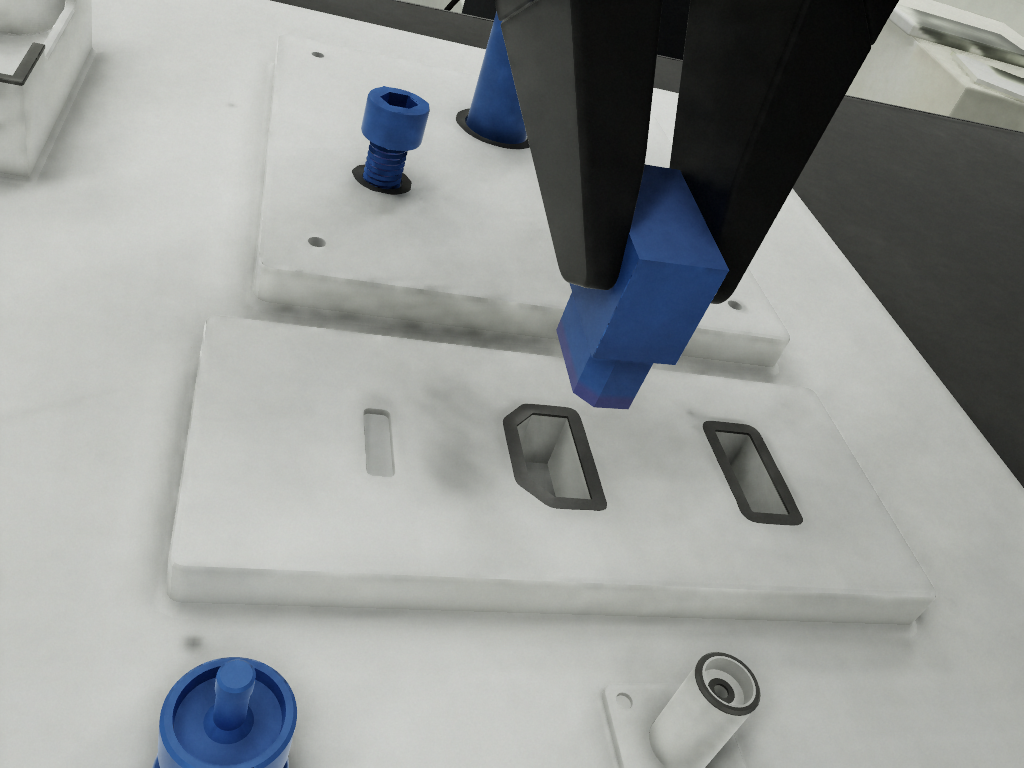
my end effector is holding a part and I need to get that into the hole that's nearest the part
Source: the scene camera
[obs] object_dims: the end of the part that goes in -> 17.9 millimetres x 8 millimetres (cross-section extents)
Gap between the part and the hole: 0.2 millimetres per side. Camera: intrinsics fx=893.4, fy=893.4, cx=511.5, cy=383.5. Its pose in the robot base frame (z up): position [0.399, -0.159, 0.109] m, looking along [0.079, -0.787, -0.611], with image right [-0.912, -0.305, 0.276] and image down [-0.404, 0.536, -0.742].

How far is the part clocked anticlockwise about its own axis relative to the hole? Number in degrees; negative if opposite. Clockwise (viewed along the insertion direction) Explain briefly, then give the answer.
Across its bottom, its midline runs from [563, 360] to [614, 365]
Matched to the hole, that would run from [563, 360] to [614, 364]
So it's rolled about 0°
Answer: 0
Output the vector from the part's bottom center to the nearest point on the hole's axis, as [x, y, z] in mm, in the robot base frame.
[-0.2, -0.4, 0.0]
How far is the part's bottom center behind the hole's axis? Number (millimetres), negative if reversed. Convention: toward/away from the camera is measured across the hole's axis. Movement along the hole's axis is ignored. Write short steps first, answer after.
Bottom at [589, 362], hole at [551, 453]
Gap along the axis ≈ 19.3 mm
Pushed straight in, it lands at [549, 454]
Its miss has a component of 1.5 px toward the viewer
Scale that way ≈ 4.12 px/mm
Offset = 1.5 / 4.12 = 0.4 mm
Answer: -0.4
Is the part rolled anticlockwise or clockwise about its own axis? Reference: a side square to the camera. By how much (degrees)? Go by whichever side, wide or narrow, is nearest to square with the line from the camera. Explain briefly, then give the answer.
Across its bottom, its midline runs from [563, 360] to [614, 365]
Square to the camera, that would run from [564, 351] to [614, 374]
So it's rolled about 29° anticlockwise
Answer: 29° anticlockwise
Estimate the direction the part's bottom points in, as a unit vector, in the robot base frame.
[0.02, -0.09, -1.00]
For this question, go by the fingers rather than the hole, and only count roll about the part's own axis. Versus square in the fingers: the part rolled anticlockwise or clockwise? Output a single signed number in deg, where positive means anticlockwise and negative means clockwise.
0
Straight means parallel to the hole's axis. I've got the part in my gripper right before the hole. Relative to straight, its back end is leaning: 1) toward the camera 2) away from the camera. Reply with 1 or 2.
1
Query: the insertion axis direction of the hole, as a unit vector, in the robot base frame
[0.00, 0.00, -1.00]
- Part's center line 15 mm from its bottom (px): [625, 284]
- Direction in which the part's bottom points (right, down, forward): [-0.27, 0.68, 0.68]
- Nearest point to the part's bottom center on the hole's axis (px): [591, 362]
